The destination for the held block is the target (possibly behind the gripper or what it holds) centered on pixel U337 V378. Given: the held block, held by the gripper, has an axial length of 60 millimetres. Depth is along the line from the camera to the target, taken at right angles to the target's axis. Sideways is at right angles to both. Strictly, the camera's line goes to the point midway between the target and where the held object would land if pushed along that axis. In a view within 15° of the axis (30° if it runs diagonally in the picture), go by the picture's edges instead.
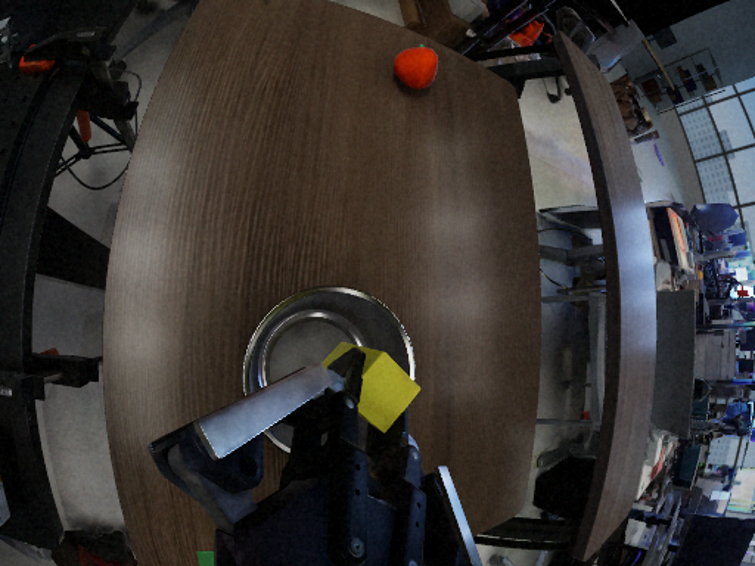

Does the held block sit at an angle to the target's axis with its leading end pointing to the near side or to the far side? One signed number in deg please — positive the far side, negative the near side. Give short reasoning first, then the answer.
If it were straight, the held block would be seen about 22° from end-on
It's seen about 22° from end-on
Its rear end leans 22 - 22 = 0°
Answer: 0
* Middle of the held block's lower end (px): (342, 372)
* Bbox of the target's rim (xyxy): [247, 289, 412, 459]
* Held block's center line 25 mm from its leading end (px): (357, 380)
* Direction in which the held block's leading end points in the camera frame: [-0.44, 0.09, 0.89]
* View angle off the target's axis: 22 degrees
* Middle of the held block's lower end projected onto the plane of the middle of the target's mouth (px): (341, 372)
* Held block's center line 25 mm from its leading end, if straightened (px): (357, 379)
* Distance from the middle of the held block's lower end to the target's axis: 4.5 mm
